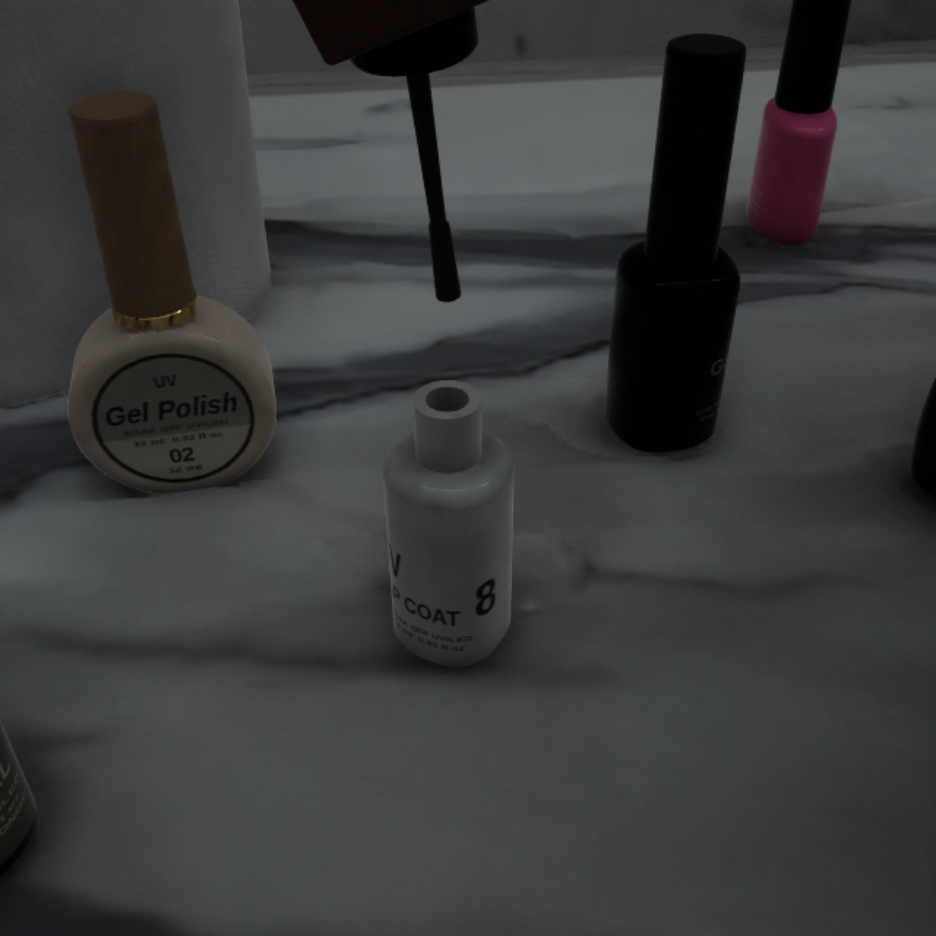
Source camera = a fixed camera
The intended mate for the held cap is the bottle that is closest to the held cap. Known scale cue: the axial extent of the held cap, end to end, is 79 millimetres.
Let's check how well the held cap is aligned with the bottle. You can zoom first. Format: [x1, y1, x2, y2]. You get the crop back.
[240, 130, 630, 520]
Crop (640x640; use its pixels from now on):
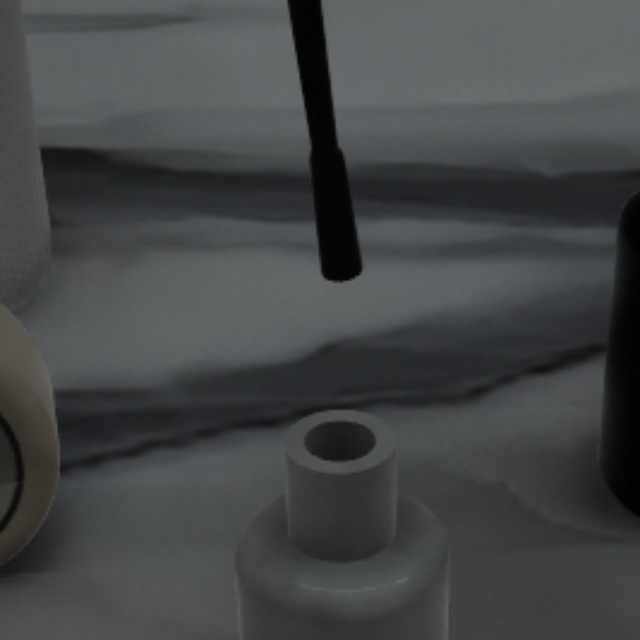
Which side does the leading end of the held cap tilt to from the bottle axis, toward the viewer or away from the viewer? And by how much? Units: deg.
4° away
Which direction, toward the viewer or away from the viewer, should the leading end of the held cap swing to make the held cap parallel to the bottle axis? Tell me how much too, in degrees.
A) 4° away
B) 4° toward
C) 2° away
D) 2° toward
B
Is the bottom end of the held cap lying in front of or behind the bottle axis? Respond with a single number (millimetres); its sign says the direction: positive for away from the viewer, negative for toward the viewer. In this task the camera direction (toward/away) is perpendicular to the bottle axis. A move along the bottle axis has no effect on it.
2.0
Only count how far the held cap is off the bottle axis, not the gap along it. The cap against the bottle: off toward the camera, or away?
away
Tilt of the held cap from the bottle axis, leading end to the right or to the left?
Right
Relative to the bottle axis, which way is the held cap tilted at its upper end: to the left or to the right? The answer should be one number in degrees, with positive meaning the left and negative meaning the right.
6
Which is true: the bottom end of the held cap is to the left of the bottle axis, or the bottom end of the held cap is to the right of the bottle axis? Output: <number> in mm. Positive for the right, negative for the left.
0.6
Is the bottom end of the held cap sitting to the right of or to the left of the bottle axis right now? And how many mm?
0.6 mm right
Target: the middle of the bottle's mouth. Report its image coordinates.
(339, 440)
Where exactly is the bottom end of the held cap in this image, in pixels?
(342, 270)
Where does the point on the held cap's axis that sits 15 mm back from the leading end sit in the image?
(321, 126)
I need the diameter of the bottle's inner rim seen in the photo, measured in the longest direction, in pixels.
73
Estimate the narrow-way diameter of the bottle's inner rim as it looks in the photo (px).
41
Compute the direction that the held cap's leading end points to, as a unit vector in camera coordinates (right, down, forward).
[0.11, 0.74, 0.67]
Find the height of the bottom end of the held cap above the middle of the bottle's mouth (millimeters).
18.0
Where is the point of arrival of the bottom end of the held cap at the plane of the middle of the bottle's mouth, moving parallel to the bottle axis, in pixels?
(345, 429)
